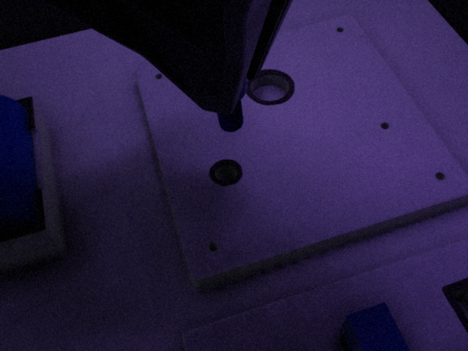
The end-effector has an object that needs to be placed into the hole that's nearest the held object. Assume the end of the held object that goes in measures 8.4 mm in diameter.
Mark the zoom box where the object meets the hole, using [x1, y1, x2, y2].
[190, 100, 290, 200]
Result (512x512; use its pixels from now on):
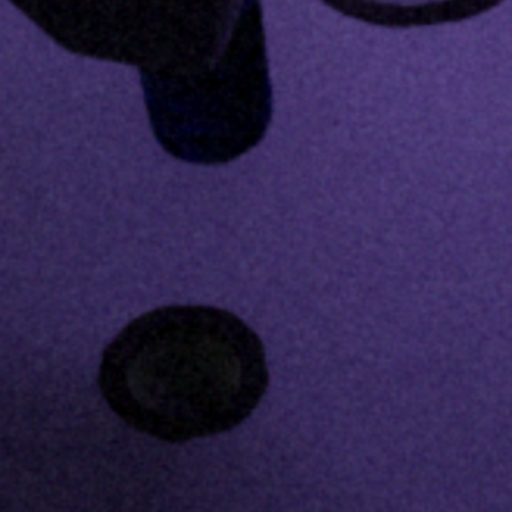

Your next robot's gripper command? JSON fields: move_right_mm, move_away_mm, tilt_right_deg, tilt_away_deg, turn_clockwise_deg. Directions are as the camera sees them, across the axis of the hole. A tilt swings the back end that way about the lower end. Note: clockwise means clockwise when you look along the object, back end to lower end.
{"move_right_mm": -3.7, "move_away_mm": -1.0, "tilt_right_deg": 2, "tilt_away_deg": 9, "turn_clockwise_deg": 0}

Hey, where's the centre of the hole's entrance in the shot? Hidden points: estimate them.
[183, 370]

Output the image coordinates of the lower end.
[211, 114]

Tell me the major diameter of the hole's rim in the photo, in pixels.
115

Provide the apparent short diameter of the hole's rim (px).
94

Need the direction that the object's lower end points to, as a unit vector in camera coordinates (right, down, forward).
[0.08, 0.41, 0.91]

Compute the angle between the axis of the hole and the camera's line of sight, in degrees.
34

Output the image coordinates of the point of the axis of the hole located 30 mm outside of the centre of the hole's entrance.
[155, 118]

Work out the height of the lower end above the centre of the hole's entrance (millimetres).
28.7

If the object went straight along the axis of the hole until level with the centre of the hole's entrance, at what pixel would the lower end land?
[231, 355]
